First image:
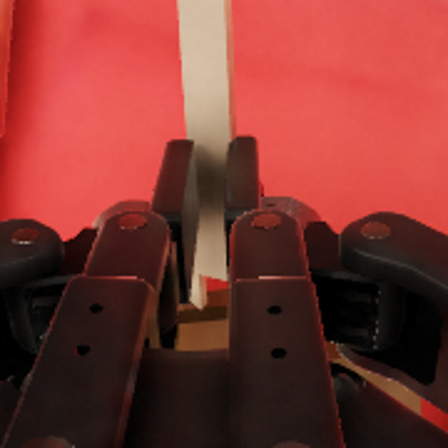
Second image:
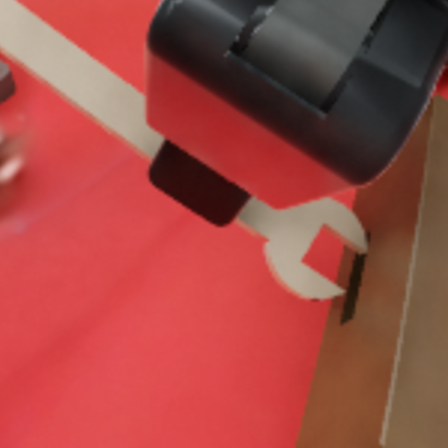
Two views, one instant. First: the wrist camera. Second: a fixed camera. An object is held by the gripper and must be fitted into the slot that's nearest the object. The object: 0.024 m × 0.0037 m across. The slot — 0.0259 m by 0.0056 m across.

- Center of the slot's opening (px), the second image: (355, 277)
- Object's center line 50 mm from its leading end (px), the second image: (175, 149)
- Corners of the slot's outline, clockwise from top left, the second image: (358, 240), (371, 230), (353, 317), (338, 327)
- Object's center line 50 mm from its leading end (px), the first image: (212, 149)
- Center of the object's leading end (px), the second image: (353, 272)
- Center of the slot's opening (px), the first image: (222, 312)

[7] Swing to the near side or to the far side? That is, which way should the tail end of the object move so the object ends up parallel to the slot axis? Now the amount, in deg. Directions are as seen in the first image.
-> 0 deg
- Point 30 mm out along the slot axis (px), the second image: (247, 215)
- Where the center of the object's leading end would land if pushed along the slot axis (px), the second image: (356, 274)

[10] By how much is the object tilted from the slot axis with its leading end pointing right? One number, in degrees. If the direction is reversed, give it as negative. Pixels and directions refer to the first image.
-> -8

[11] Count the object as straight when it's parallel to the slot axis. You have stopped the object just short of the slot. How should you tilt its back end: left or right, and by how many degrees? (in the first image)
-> Left, 8°

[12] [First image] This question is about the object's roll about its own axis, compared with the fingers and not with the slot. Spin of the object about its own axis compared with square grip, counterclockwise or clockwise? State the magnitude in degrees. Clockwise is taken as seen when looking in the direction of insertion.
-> Clockwise, 22 deg
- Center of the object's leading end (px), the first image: (223, 310)
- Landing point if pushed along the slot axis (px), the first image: (224, 313)
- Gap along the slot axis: 1.1 mm

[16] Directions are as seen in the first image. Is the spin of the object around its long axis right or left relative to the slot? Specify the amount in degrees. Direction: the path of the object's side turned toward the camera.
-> Left, 21 deg
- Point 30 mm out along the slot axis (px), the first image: (199, 226)
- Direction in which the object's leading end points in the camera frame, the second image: [0.81, 0.58, 0.03]
